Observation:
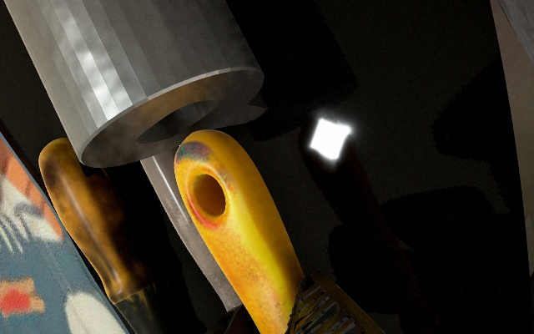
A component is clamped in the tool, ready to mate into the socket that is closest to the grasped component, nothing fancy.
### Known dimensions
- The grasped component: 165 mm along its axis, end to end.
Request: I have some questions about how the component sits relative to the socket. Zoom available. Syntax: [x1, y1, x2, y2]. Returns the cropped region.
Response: [100, 4, 430, 334]
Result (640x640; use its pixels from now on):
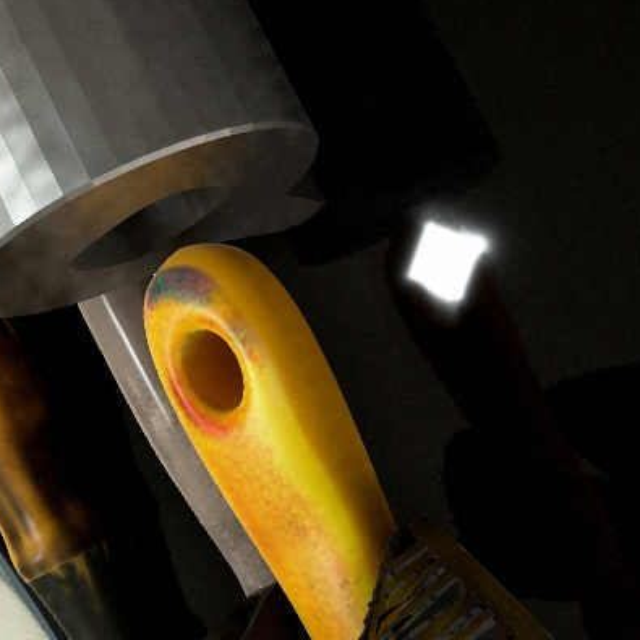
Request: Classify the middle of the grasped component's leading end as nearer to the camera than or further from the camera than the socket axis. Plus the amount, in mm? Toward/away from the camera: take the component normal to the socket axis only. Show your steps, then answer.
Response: Leading end at [181, 248], socket at [149, 230]
Gap along the axis ≈ 3.1 mm
Pushed straight in, it lands at [170, 226]
Its miss has a component of 5.8 px further from the camera
Scale that way ≈ 2.11 px/mm
Offset = 5.8 / 2.11 = 2.7 mm
Answer: 2.7 mm further
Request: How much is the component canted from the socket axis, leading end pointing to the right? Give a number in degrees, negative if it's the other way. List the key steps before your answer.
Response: Leading end at [181, 248]
30 mm back along its center line: [291, 463]
If it were straight, that would be at [289, 464]
The difference has a component of 1.8 px to the right
At about 8.25 px/mm, that's 1.8 / 8.25 = 0.2 mm
Its rear end leans asin(0.2 / 30) = 0° that way
Answer: 0
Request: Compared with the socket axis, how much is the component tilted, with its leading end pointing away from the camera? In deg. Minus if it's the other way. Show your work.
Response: If it were straight, the component would be seen about 77° from end-on
It's seen about 76° from end-on
Its rear end leans 77 - 76 = 1° nearer to the camera, so its leading end points further from the camera
Answer: 1
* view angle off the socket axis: 75 deg
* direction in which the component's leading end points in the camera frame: [-0.46, -0.88, 0.11]
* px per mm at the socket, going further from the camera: 2.2
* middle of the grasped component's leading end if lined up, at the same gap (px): [161, 252]
